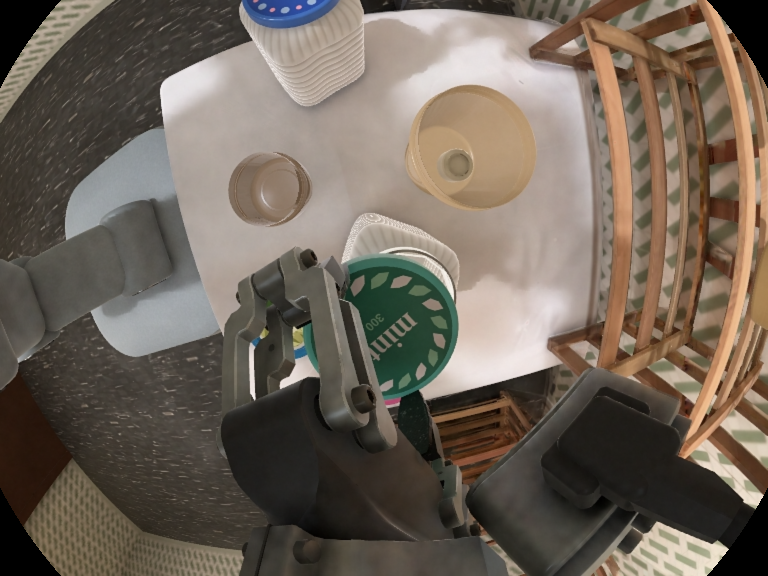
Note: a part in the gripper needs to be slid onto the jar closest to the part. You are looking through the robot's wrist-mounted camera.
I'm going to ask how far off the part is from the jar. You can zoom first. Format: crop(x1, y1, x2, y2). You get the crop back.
crop(170, 130, 500, 460)
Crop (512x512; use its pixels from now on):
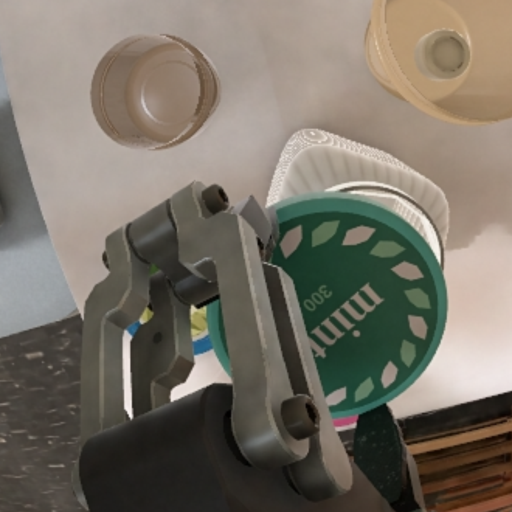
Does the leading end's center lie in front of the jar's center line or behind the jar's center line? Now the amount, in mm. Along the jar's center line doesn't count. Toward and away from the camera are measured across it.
14 mm in front
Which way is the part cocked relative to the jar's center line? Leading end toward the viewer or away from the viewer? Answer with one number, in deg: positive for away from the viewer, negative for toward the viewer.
1.3
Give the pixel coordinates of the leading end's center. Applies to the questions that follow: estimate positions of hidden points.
(327, 307)
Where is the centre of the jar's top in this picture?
(364, 268)
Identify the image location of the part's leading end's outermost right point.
(437, 272)
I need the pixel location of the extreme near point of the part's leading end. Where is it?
(291, 196)
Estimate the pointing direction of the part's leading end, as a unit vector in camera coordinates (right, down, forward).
[-0.10, -0.27, 0.96]
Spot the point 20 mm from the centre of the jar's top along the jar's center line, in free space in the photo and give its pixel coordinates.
(370, 283)
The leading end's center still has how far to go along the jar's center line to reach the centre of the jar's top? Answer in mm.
62 mm
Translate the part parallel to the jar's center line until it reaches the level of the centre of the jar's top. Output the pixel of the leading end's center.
(318, 255)
